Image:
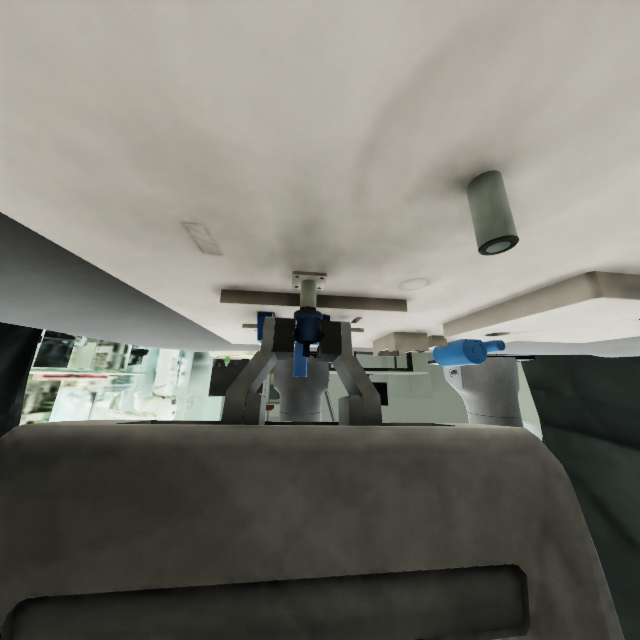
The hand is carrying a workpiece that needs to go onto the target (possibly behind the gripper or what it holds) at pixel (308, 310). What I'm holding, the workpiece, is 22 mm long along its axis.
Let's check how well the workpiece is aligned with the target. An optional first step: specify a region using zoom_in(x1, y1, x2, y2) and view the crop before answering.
zoom_in(270, 290, 370, 390)
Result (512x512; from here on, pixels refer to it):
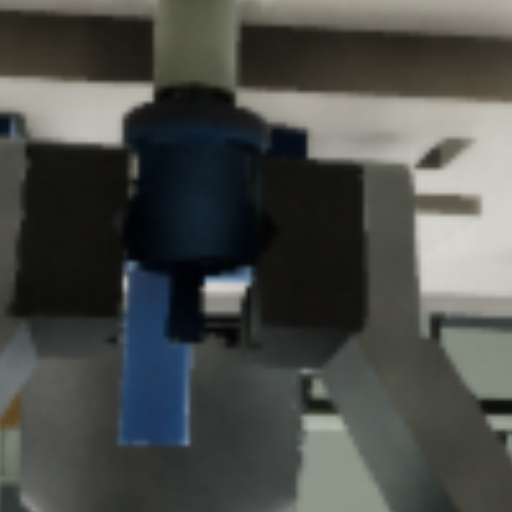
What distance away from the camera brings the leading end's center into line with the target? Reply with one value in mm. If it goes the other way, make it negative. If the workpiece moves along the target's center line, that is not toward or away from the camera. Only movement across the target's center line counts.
-0.6
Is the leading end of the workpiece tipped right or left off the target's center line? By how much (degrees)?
right, 1°
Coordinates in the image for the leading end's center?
[196, 118]
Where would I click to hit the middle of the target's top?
[194, 102]
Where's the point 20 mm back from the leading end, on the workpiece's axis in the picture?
[185, 321]
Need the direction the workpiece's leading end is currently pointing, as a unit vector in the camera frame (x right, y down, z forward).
[0.04, -0.97, 0.23]
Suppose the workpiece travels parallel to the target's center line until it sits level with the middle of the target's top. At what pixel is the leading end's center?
[196, 104]
